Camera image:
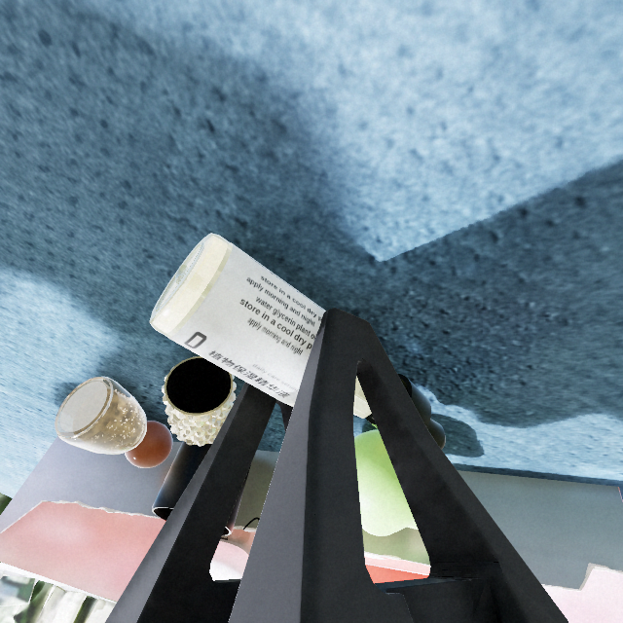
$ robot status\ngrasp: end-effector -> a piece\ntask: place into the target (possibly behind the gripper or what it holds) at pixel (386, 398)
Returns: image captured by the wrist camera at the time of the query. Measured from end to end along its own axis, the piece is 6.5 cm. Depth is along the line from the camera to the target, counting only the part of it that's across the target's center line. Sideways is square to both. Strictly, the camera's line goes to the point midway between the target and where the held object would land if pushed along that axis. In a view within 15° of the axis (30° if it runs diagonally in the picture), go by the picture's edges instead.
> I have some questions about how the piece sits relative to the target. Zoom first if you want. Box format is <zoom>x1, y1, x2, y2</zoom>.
<zoom>210, 260, 430, 480</zoom>
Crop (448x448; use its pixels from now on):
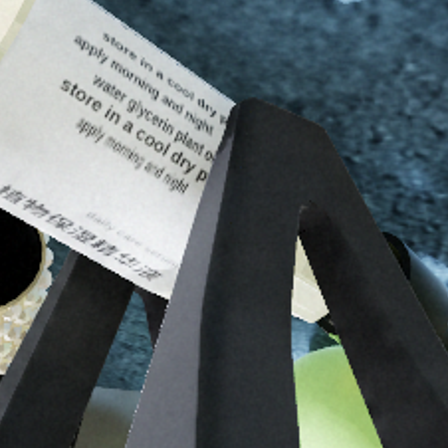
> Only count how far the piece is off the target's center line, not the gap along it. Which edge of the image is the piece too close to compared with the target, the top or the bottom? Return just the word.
bottom
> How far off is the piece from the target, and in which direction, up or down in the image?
3.4 mm down
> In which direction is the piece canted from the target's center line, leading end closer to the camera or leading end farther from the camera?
closer
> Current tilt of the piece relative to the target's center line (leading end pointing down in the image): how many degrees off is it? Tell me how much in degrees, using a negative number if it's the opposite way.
-7
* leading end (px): (321, 278)
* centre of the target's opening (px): (358, 281)
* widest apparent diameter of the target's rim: 101 px
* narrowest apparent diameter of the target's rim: 72 px
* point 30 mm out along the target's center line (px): (235, 169)
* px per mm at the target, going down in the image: 6.6
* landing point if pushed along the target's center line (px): (345, 299)
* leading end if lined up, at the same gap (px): (335, 260)
